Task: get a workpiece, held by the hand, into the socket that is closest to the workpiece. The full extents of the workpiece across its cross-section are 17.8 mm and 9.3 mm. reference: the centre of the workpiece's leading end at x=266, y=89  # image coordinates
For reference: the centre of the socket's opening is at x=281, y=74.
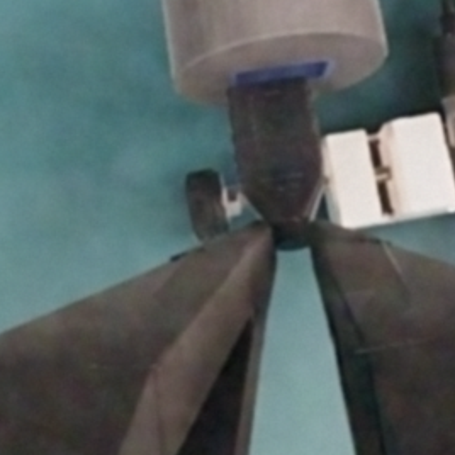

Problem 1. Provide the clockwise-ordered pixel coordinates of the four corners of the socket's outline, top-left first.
x=235, y=72, x=329, y=59, x=324, y=76, x=236, y=89
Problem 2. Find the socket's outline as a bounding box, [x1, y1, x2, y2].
[235, 59, 329, 89]
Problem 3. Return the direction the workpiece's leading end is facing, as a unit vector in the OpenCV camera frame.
[-0.16, -0.90, 0.41]
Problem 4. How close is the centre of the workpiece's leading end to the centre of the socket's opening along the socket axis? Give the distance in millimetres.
1.4 mm
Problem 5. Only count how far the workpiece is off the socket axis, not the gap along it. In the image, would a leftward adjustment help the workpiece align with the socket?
No
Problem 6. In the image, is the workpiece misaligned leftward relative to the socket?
Yes
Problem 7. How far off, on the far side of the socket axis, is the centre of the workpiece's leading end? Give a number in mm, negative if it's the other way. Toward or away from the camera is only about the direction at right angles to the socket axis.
3.9
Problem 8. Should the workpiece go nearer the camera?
Yes
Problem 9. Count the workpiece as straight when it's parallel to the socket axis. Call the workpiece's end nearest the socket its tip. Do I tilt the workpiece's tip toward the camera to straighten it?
Yes.
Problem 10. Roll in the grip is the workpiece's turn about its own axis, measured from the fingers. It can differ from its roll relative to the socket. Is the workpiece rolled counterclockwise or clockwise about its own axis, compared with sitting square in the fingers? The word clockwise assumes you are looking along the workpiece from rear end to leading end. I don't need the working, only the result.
clockwise
